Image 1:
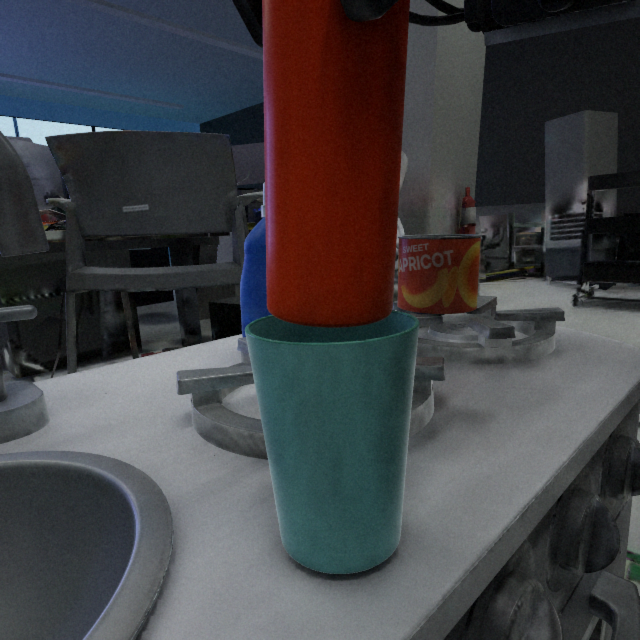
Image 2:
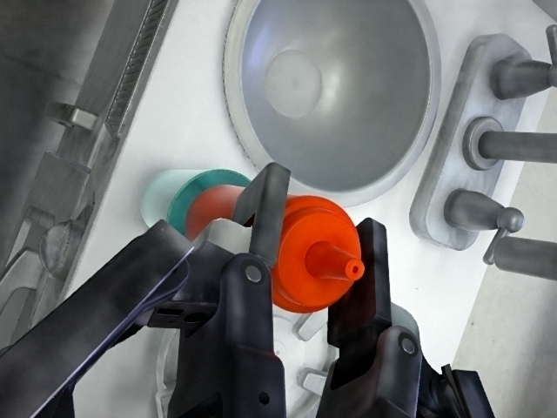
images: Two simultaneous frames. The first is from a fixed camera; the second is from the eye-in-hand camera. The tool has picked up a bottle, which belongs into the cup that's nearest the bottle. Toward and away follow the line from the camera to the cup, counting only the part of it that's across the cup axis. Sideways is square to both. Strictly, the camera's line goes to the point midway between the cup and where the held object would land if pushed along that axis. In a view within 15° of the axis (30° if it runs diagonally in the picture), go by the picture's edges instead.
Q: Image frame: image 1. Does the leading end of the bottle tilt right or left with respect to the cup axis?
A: left
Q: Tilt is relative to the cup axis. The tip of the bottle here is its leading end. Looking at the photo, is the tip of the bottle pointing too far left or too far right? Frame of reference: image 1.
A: It's pointing too far left.
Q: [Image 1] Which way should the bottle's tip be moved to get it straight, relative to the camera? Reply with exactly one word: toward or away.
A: toward
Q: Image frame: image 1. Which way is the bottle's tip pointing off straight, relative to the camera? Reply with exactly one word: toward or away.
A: away
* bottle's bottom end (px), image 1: (329, 309)
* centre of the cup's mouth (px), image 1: (331, 322)
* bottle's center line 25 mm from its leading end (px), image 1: (331, 218)
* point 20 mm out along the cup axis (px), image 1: (328, 250)
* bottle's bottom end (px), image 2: (223, 224)
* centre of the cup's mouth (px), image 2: (219, 223)
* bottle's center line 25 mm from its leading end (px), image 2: (241, 230)
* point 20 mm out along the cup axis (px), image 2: (237, 231)
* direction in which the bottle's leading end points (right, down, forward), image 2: [-0.39, -0.08, 0.92]
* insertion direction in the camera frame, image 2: [-0.48, -0.15, 0.87]
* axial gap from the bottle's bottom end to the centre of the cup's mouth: 3.7 mm
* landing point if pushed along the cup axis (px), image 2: (220, 222)
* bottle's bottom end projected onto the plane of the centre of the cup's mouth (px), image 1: (330, 322)
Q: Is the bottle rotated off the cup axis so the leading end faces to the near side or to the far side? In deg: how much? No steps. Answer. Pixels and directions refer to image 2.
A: 7 degrees to the far side
